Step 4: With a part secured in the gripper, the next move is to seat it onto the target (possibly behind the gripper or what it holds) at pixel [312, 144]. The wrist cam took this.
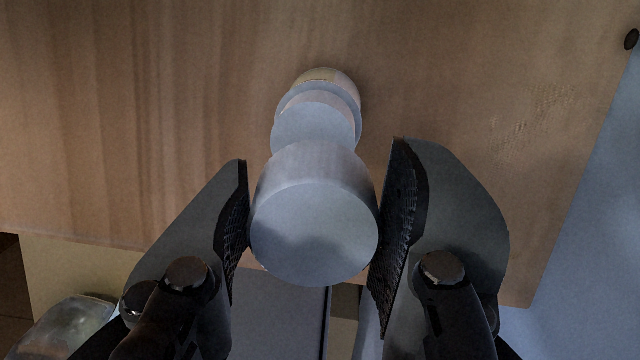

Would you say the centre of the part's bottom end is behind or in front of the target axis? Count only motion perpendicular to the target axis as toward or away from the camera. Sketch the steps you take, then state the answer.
Leading end at [315, 192], target at [312, 144]
Gap along the axis ≈ 29.7 mm
Pushed straight on, it lands at [321, 160]
Its miss has a component of 13.5 px away from the viewer
Scale that way ≈ 2.5 px/mm
Offset = 13.5 / 2.5 = 5.4 mm
So: behind

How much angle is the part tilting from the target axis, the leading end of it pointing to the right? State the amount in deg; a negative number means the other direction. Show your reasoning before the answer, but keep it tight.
Leading end at [315, 192]
20 mm back along its center line: [314, 230]
If it were straight, that would be at [309, 223]
The difference has a component of 6.6 px to the right
At about 3.67 px/mm, that's 6.6 / 3.67 = 1.8 mm
Its rear end leans asin(1.8 / 20) = 5° that way, so its leading end points to the left
So: -5

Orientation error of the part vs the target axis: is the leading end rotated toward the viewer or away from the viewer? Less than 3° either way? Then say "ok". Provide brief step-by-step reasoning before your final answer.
Leading end at [315, 192]
20 mm back along its center line: [314, 230]
If it were straight, that would be at [309, 223]
The difference has a component of 5.7 px away from the viewer
At about 3.21 px/mm, that's 5.7 / 3.21 = 1.8 mm
Its rear end leans asin(1.8 / 20) = 5° that way, so its leading end points toward the viewer
So: toward

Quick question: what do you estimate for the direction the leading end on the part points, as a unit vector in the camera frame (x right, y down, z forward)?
[0.01, -0.48, 0.88]
